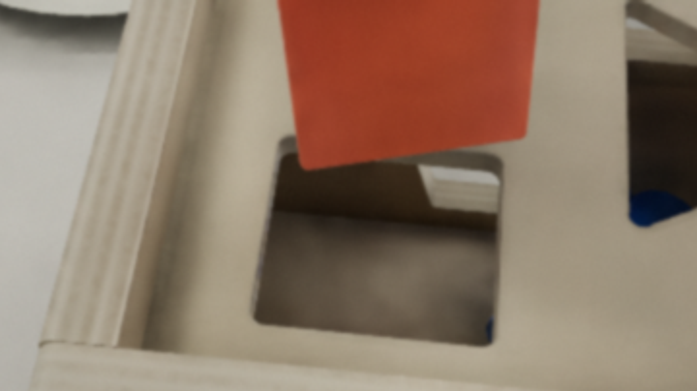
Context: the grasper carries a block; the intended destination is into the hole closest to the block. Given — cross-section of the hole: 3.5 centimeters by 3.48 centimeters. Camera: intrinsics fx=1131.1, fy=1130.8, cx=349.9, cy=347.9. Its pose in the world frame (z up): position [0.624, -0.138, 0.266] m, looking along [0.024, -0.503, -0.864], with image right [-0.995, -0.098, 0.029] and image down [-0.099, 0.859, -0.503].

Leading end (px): (397, 80)
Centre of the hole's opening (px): (382, 235)
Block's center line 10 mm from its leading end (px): (395, 20)
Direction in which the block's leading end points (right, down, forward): [0.06, 0.56, 0.83]
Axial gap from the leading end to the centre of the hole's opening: 25 mm
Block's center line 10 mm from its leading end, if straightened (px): (403, 23)
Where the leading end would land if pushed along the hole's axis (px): (387, 195)
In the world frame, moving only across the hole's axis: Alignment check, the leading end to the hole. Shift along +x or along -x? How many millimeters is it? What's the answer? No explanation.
0 mm
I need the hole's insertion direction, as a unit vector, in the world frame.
[0.00, 0.00, -1.00]
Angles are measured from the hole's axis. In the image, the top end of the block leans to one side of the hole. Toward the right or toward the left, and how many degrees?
Toward the left, 5°
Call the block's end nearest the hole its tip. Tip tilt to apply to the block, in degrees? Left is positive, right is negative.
+5°
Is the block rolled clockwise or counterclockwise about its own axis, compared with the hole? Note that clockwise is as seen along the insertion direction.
Counterclockwise
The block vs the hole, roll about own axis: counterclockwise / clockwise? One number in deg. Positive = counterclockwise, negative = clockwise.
+14
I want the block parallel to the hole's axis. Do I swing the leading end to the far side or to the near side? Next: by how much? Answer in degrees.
Far side, 4°
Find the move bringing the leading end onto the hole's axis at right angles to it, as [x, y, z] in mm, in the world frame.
[0.1, 7.4, 0.0]
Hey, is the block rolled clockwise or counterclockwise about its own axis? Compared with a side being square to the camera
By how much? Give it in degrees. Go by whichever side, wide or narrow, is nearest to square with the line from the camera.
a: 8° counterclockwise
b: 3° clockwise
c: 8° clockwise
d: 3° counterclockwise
a
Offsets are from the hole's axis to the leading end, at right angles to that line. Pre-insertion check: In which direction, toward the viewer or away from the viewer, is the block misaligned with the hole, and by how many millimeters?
Away from the viewer, 7 mm
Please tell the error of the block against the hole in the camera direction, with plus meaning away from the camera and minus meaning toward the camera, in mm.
+7 mm
